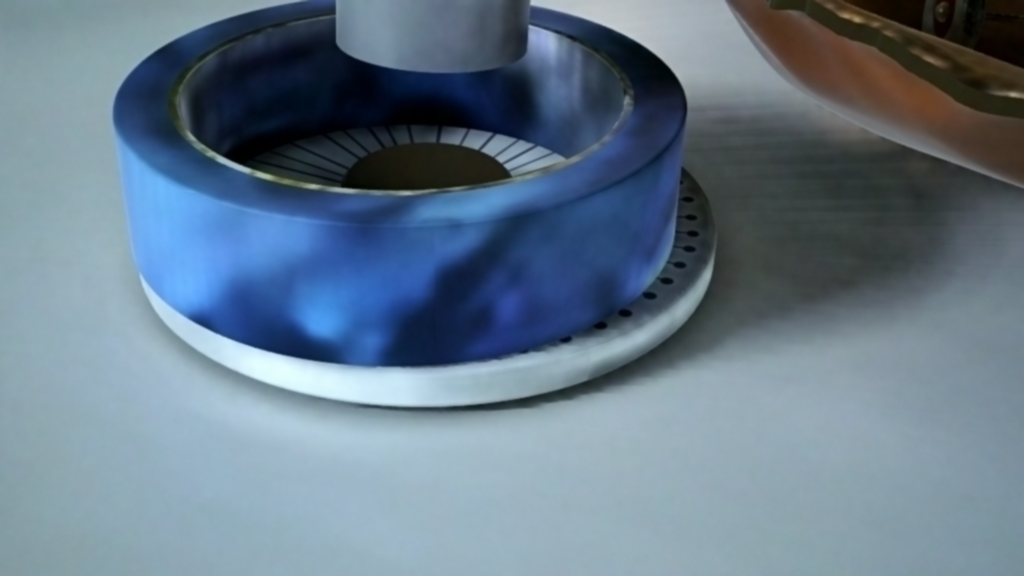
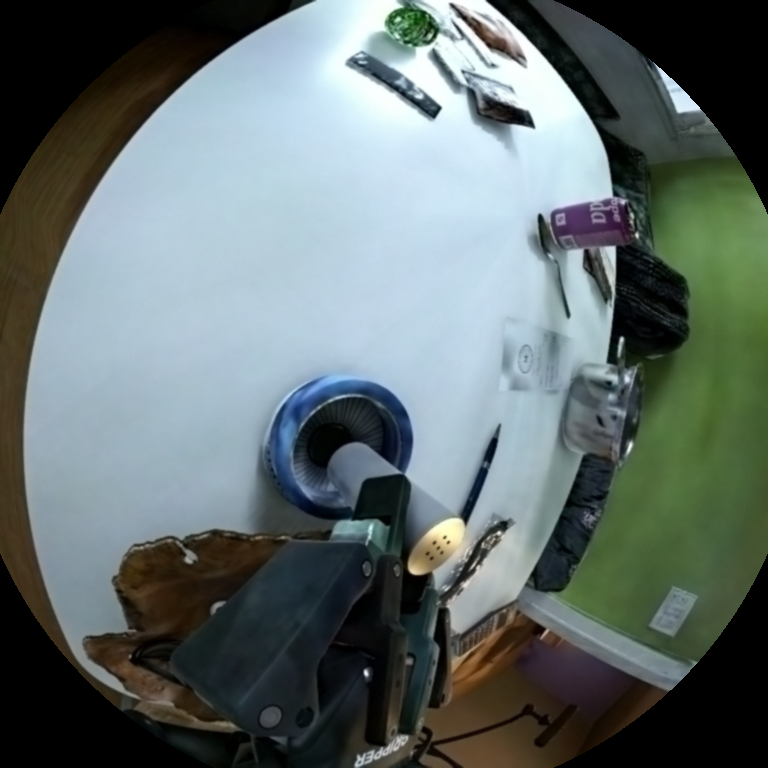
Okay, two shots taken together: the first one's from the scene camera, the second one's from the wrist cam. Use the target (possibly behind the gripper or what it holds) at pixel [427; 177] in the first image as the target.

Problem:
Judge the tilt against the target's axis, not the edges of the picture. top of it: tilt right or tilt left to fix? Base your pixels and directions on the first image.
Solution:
left
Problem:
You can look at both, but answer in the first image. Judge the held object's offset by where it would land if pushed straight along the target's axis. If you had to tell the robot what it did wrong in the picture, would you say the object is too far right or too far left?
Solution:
I'd say it's too far right.
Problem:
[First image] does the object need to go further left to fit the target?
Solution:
yes
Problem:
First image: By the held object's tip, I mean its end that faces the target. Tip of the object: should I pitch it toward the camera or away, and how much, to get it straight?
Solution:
Away, 5°
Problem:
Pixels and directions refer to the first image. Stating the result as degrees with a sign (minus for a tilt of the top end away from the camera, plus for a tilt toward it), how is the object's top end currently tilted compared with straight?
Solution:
-5°
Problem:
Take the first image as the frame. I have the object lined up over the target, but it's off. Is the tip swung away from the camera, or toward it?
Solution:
Toward the camera.
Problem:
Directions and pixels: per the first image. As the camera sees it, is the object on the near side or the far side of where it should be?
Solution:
the far side
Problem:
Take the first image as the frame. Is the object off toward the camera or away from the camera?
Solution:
away from the camera
